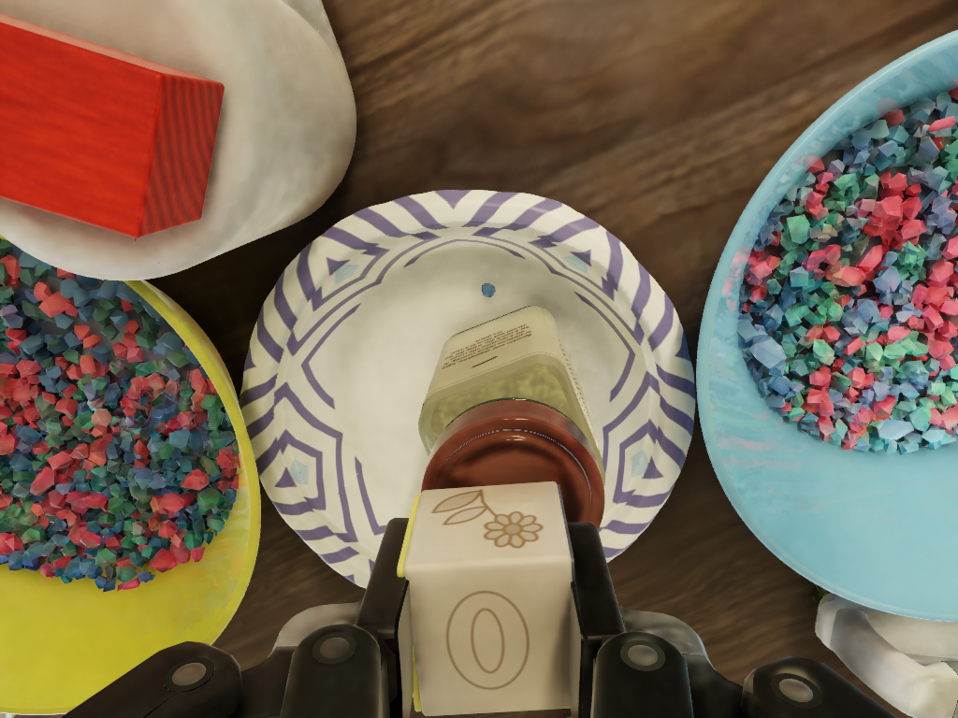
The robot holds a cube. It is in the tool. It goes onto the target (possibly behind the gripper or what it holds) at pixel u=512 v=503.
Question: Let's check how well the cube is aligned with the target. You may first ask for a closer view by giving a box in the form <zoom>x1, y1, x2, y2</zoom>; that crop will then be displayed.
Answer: <zoom>310, 310, 710, 710</zoom>
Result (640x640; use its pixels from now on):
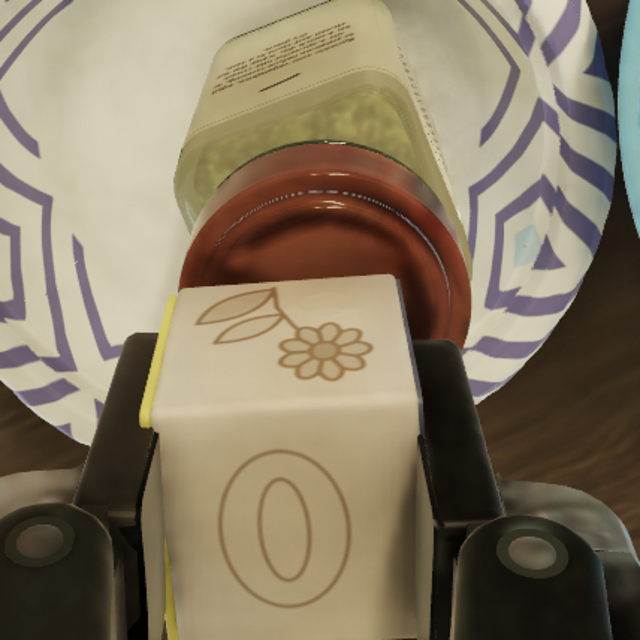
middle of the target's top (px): [323, 309]
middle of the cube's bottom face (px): [292, 383]

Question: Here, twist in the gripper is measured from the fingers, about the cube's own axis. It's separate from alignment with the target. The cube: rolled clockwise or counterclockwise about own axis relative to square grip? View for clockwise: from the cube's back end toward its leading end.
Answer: counterclockwise
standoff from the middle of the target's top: 20.6 mm
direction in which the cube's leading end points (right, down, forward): [0.02, -0.26, 0.97]
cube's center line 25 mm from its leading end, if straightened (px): [288, 508]
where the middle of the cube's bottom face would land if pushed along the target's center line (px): [294, 307]
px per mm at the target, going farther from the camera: 6.1
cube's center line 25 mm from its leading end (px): [291, 501]

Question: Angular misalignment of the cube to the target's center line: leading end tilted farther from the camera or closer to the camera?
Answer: farther

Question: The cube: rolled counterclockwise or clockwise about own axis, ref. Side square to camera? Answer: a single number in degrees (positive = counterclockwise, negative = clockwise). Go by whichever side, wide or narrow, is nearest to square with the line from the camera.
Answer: 5

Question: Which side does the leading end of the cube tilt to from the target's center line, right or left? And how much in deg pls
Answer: left, 1°
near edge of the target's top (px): [325, 170]
